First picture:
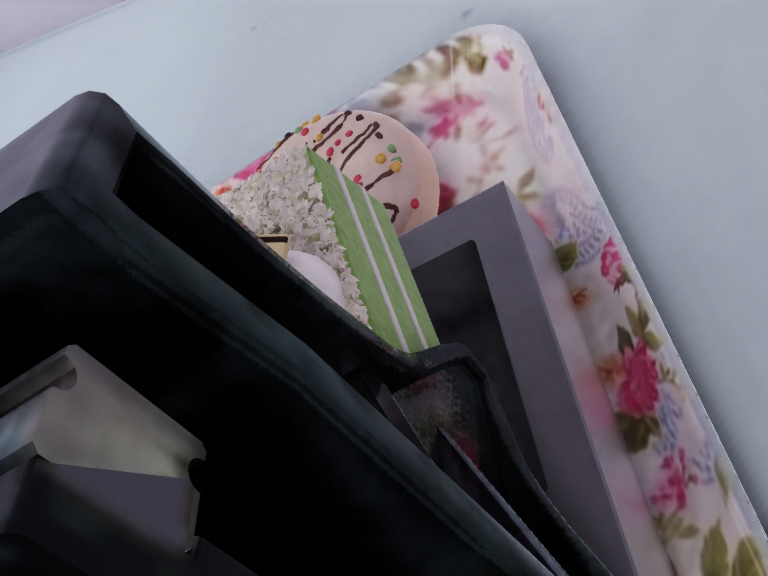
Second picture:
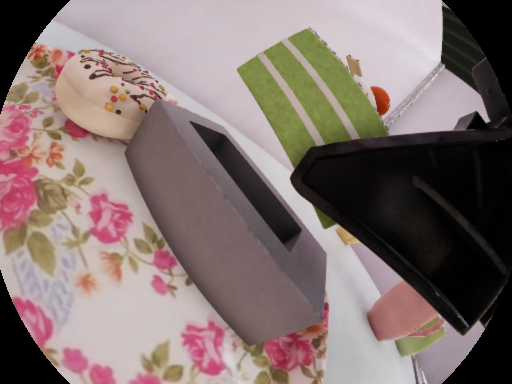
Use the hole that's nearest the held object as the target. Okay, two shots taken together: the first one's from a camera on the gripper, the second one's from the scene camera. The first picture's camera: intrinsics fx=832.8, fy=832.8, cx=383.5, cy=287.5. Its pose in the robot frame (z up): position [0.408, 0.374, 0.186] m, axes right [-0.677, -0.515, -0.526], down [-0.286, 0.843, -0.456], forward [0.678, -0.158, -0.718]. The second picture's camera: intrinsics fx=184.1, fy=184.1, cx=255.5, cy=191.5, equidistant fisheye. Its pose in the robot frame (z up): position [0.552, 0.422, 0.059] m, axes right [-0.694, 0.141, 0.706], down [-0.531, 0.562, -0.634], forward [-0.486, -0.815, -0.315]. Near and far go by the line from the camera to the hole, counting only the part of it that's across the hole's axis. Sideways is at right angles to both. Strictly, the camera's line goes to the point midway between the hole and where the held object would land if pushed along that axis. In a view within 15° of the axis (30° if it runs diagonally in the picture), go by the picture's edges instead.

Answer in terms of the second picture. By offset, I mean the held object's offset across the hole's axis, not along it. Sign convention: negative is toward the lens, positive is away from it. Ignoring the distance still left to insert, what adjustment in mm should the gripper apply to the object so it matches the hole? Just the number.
6

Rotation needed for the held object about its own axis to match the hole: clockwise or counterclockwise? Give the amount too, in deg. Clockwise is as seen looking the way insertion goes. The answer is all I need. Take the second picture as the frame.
clockwise, 3°

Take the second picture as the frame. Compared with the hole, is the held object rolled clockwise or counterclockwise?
counterclockwise

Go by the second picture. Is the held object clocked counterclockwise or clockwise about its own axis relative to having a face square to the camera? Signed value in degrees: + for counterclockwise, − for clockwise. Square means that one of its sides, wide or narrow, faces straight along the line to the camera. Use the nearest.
-12

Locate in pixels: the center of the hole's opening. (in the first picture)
(445, 378)

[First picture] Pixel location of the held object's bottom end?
(376, 357)

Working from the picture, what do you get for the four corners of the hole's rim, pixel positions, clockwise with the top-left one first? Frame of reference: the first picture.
(366, 292), (474, 237), (548, 490), (411, 543)

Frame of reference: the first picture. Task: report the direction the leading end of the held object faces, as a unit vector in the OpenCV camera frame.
[0.46, 0.27, 0.84]

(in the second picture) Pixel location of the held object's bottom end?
(285, 145)

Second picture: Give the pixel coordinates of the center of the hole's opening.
(249, 178)

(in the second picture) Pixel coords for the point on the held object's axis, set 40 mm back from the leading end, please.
(373, 98)

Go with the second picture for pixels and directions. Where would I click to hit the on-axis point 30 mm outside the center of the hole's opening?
(301, 129)

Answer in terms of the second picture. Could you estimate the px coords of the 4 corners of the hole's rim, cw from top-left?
(188, 120), (225, 134), (302, 230), (290, 253)

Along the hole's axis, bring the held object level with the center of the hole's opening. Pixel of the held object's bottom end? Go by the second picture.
(246, 181)

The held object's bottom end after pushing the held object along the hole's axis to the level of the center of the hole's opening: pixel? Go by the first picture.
(426, 394)

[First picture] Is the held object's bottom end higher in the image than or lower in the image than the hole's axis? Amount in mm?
lower, 5 mm

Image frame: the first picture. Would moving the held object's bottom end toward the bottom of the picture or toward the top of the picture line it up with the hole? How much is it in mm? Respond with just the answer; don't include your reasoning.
up, 5 mm

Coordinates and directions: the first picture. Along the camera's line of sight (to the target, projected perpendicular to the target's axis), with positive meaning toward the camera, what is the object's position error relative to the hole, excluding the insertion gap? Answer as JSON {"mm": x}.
{"mm": -1}
